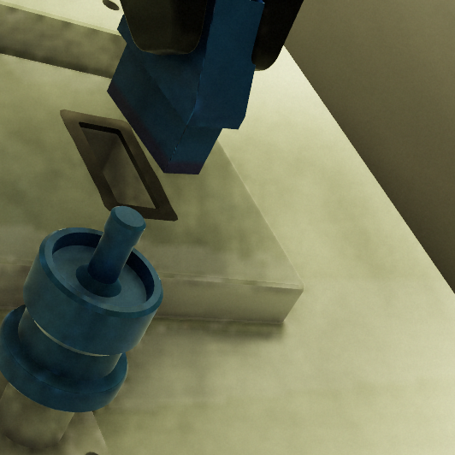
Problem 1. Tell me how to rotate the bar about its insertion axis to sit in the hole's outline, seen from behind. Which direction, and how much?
Clockwise, 9 degrees

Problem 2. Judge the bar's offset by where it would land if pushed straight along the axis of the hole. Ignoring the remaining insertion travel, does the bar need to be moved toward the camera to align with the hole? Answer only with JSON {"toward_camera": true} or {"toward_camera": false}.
{"toward_camera": true}

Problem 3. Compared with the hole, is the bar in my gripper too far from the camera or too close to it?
It's too far from the camera.

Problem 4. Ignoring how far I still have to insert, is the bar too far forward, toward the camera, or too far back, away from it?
It's too far back.

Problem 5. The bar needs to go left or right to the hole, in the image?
Left

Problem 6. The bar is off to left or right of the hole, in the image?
Right

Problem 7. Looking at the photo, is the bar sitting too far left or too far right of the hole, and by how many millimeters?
Too far right, 2.5 mm
